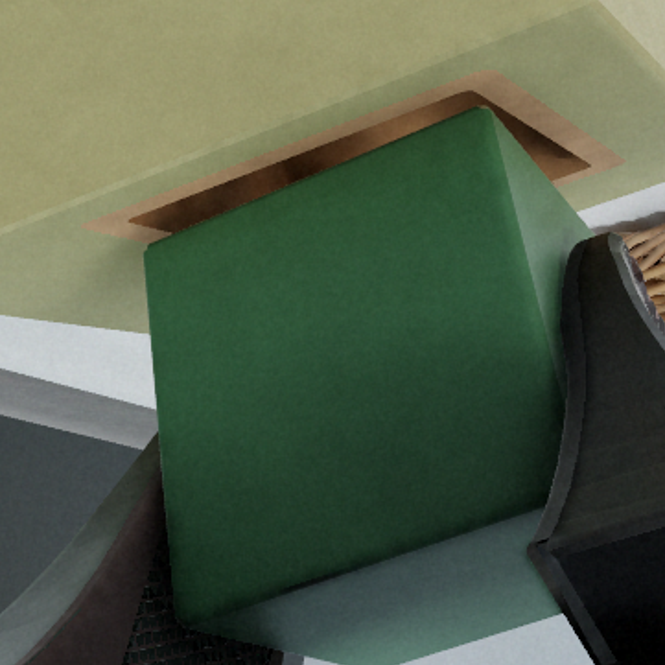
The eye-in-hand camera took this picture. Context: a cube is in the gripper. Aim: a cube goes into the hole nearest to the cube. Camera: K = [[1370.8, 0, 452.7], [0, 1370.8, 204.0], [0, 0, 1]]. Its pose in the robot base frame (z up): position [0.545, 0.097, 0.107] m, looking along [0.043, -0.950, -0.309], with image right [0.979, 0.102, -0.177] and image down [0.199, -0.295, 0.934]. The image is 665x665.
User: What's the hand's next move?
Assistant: Tilt the cube's rear end 14° away from the camera, pivoting on its leading end. Roll it 3° counterclockwise, as seen from its rear end. Shift the cube 2 mm away from the camera. Then slide it straight in.
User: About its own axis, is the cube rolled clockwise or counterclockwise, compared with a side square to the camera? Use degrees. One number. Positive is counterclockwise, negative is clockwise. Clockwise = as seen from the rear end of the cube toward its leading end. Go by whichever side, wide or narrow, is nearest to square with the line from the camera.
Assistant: 20
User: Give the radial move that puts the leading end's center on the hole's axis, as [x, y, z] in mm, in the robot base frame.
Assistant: [0.0, -2.3, 0.0]
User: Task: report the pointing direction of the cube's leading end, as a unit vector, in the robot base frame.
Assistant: [-0.35, -0.24, -0.91]
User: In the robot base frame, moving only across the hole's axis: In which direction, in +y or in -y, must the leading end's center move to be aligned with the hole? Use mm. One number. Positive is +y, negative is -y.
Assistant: -2
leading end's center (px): (391, 245)
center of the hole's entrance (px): (376, 191)
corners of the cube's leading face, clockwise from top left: (137, 243), (486, 95), (608, 247), (319, 358)
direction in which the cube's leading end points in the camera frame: [-0.20, -0.84, 0.49]
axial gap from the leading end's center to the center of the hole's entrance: 9 mm
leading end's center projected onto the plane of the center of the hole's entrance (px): (376, 186)
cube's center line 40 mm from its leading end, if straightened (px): (459, 531)
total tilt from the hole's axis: 14°
